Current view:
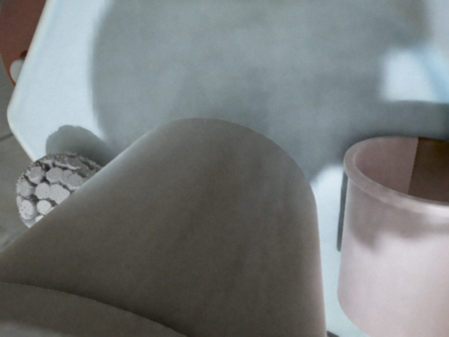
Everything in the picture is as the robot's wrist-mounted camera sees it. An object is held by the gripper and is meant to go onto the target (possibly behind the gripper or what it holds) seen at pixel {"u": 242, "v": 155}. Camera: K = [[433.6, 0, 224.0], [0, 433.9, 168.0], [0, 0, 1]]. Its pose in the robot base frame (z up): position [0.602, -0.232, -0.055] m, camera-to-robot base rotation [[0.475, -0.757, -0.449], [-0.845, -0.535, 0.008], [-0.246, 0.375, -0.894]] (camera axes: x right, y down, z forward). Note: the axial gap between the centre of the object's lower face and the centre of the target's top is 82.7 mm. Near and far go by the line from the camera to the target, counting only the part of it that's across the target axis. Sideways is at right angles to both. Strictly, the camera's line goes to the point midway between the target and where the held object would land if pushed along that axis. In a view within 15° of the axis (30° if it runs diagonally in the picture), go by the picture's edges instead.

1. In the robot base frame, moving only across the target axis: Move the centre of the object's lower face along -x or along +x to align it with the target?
+x
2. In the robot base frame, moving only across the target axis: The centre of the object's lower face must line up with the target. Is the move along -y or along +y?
+y
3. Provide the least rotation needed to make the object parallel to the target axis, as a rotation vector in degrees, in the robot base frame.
[-5, 7, 0]
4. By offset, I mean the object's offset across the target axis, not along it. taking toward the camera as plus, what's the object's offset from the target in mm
-8.1 mm
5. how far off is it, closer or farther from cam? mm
farther, 8.1 mm
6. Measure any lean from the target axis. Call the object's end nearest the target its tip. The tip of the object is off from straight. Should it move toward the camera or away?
away
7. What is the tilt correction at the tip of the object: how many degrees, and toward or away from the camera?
7° away from the camera
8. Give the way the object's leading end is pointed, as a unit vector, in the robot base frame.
[0.12, 0.08, -0.99]
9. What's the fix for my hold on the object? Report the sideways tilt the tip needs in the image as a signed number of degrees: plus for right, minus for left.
4°
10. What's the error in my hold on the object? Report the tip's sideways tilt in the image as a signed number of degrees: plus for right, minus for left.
-4°
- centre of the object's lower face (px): (213, 210)
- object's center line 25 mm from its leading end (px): (203, 234)
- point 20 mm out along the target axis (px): (236, 164)
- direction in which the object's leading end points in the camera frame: [0.23, -0.51, 0.83]
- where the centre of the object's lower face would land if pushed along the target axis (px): (240, 164)
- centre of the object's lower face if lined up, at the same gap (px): (215, 199)
